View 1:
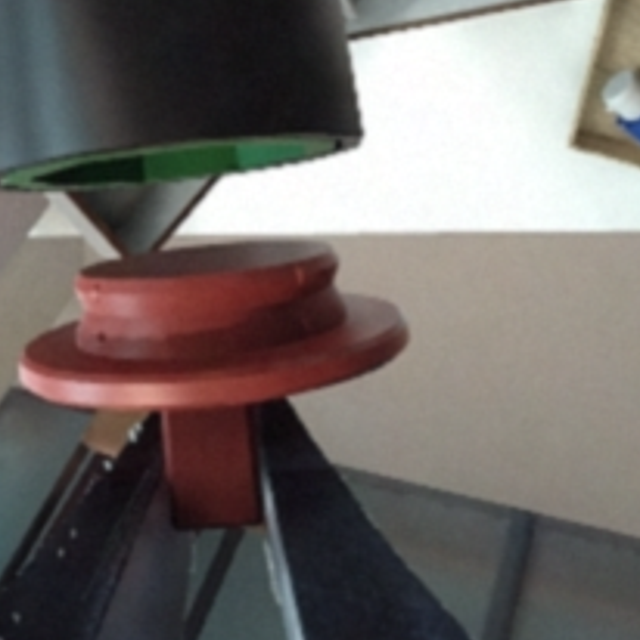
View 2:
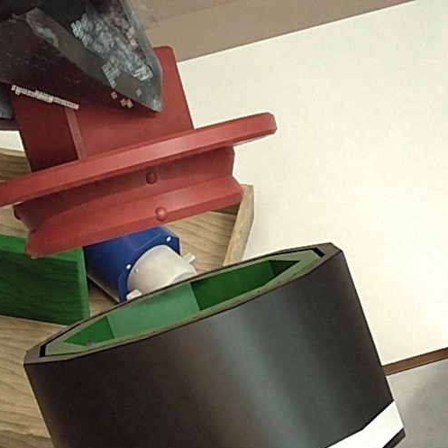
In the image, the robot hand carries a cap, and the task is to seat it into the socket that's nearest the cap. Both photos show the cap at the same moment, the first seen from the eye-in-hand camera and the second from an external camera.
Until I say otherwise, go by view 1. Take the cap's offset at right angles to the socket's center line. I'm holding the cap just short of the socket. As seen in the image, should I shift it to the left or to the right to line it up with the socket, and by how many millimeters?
To the left, 3.7 mm
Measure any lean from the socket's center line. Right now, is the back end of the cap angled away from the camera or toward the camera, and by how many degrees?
Away from the camera, 6 degrees
